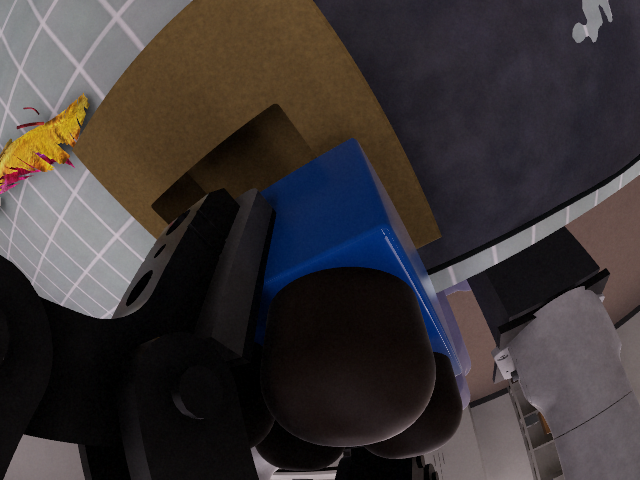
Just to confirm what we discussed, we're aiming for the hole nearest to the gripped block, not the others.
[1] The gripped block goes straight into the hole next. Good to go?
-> No. Shift the gripped block 21.4 mm left. Then push it straight in.
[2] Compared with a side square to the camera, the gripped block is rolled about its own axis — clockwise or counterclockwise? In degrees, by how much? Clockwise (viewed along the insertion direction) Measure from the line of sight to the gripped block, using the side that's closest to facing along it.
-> 32 deg counterclockwise
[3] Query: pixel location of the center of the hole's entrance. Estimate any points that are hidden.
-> (259, 223)
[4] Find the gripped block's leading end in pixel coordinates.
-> (316, 264)
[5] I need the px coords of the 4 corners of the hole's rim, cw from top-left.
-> (149, 206), (276, 101), (374, 242), (252, 299)
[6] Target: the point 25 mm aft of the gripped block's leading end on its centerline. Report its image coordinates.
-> (316, 328)
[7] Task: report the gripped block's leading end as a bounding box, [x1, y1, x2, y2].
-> [186, 135, 431, 335]
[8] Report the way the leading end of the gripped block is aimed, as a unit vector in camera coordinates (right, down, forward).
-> [-0.01, -0.62, 0.79]
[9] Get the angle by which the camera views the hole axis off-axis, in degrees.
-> 37
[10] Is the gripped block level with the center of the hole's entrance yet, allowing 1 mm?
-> no
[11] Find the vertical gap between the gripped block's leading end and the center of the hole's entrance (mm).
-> 18.1
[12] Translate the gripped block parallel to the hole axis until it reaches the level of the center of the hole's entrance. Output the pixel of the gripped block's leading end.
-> (315, 230)
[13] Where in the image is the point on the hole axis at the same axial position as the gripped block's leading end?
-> (251, 255)
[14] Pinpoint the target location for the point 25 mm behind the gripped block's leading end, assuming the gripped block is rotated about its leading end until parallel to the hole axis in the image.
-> (317, 328)
